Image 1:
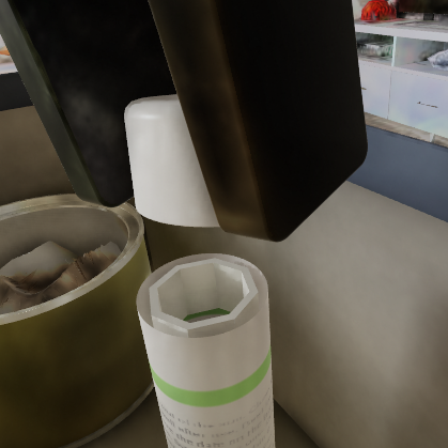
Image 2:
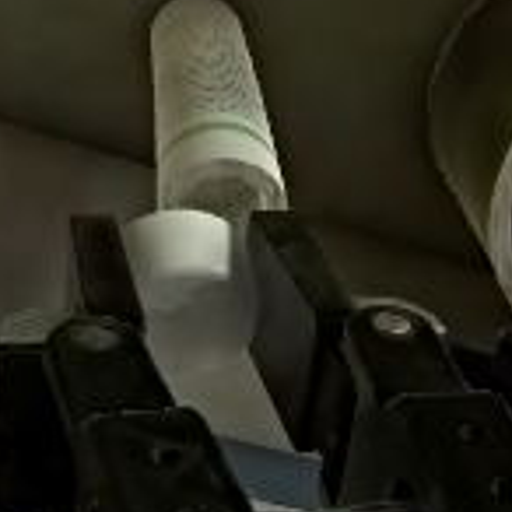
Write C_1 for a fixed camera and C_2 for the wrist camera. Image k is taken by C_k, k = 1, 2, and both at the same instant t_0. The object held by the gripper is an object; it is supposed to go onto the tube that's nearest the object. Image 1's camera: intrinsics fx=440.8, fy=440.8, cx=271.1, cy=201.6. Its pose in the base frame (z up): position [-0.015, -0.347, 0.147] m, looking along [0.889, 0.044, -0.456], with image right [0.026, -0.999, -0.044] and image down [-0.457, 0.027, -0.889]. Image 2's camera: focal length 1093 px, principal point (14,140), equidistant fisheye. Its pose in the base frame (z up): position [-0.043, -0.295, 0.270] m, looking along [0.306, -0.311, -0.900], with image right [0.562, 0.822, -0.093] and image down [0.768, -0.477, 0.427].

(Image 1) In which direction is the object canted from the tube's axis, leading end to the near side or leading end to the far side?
near side
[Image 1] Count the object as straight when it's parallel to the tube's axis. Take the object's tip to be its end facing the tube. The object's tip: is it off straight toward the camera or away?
Toward, by 10°.
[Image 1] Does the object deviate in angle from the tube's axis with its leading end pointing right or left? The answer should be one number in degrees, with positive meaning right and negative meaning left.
-2
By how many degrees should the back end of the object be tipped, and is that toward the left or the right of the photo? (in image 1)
2°, toward the left.
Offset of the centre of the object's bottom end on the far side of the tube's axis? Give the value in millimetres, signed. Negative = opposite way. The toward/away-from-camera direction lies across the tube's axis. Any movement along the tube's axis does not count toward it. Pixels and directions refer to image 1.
-8.6
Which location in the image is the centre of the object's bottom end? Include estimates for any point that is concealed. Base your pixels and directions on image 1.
(224,198)
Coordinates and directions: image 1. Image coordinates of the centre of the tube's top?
(202,289)
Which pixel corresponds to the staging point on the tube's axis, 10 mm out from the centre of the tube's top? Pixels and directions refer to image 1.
(195,242)
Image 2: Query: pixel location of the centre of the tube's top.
(223,215)
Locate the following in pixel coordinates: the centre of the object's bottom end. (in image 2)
(174,266)
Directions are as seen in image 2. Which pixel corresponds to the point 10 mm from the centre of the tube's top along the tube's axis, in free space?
(227,243)
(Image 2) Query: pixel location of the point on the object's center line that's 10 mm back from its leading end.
(182,308)
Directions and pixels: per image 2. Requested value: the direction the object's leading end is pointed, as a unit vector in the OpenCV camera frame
[-0.01, -0.56, 0.83]
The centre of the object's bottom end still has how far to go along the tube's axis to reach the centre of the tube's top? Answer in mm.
21.7 mm
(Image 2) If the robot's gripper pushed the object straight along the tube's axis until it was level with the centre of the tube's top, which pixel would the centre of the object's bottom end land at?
(169,202)
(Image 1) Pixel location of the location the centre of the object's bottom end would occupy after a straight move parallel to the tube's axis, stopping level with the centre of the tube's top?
(237,317)
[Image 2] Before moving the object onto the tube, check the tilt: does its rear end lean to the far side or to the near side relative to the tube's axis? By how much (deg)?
10° to the far side
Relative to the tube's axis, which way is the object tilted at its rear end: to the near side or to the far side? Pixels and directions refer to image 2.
far side
